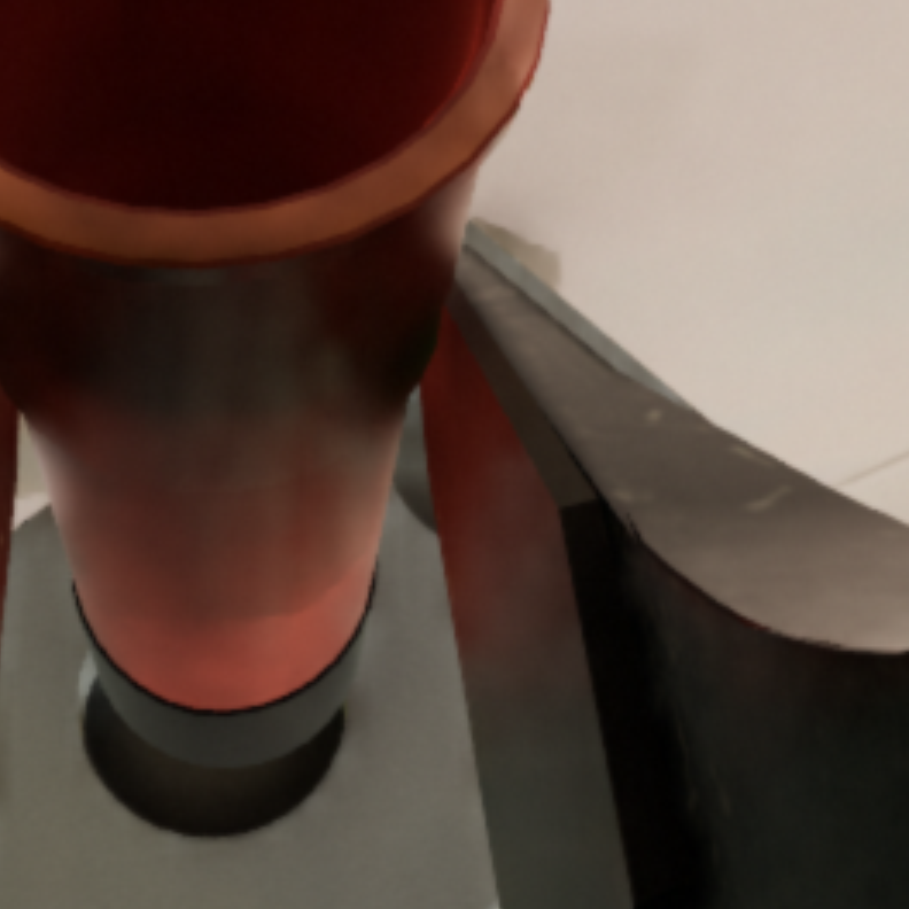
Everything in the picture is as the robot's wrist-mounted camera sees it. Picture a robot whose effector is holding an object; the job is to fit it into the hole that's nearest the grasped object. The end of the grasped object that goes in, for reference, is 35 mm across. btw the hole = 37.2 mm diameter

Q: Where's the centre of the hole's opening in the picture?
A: (212, 695)
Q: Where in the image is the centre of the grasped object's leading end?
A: (227, 626)
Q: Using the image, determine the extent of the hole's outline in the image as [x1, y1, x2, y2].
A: [76, 568, 347, 838]
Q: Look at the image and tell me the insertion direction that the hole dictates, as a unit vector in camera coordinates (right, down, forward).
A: [0.02, 0.66, 0.75]
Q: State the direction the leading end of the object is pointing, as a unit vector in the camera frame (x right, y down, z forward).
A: [0.01, 0.61, 0.80]
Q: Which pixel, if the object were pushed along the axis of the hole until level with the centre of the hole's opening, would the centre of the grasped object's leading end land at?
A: (230, 695)
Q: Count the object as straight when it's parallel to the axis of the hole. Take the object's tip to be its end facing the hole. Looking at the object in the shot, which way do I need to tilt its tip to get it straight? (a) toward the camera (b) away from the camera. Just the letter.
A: a
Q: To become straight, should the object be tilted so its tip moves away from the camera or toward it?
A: It should be tilted so its tip moves toward the camera.
